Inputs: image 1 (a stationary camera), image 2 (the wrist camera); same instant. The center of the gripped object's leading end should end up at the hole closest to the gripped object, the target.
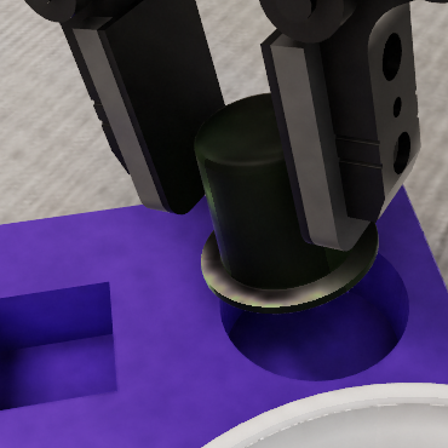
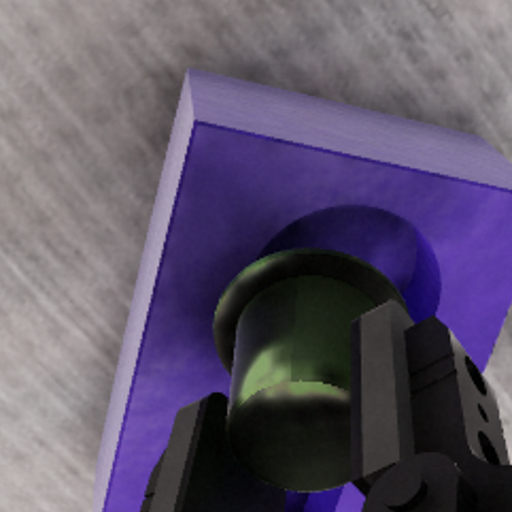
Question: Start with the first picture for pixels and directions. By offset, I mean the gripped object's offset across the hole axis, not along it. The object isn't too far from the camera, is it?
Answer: Yes, it is.

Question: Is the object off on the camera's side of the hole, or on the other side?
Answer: the other side

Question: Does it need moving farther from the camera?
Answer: No.

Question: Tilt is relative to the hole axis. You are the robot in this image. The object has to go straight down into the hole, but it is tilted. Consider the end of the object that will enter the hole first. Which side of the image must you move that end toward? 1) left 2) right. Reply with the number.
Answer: 1

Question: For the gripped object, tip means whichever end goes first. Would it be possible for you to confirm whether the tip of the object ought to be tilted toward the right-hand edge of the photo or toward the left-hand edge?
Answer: It ought to be tilted toward the left-hand edge.

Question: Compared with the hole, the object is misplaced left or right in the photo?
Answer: Left

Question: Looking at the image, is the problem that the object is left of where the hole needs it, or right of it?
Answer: It's left of it.

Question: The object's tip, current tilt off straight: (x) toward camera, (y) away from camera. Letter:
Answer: x

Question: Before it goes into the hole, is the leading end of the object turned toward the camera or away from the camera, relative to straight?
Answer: toward
